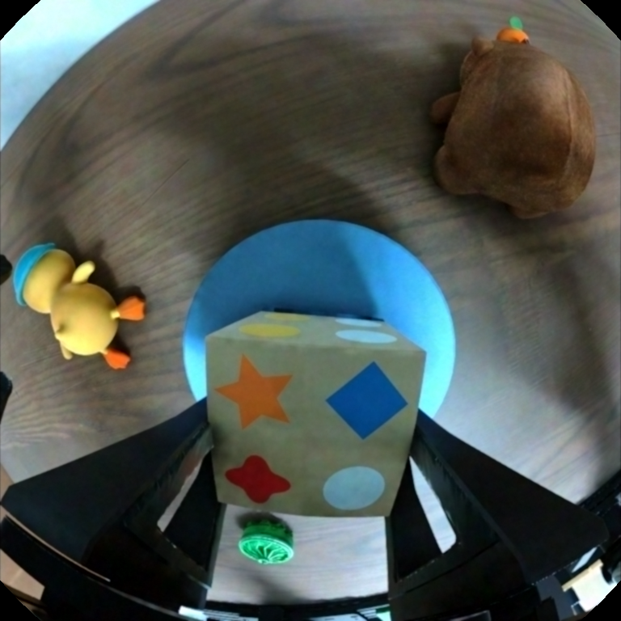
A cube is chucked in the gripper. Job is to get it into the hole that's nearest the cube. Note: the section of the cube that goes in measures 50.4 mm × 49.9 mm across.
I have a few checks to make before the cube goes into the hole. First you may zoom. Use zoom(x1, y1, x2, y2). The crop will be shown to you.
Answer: zoom(190, 240, 490, 540)
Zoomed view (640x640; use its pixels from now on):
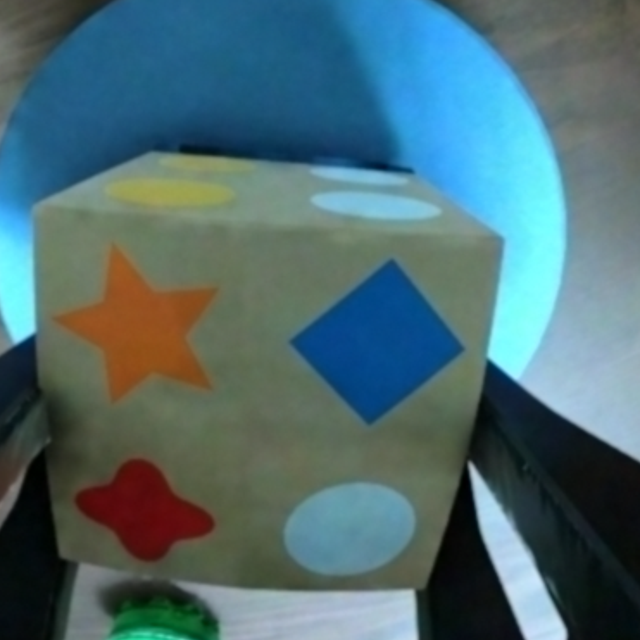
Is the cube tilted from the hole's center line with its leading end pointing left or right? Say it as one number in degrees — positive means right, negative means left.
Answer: 0
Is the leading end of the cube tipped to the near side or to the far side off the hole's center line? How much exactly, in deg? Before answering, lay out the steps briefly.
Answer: If it were straight, the cube would be seen about 26° from end-on
It's seen about 20° from end-on
Its rear end leans 26 - 20 = 6° to the near side, so its leading end points to the far side
Answer: 6° to the far side
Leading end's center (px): (270, 291)
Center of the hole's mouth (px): (271, 278)
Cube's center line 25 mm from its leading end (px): (264, 348)
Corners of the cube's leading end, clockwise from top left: (149, 149), (416, 172), (379, 412), (140, 389)
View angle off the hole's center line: 24°
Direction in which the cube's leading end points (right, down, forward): [0.05, -0.11, 0.99]
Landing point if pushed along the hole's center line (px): (271, 276)
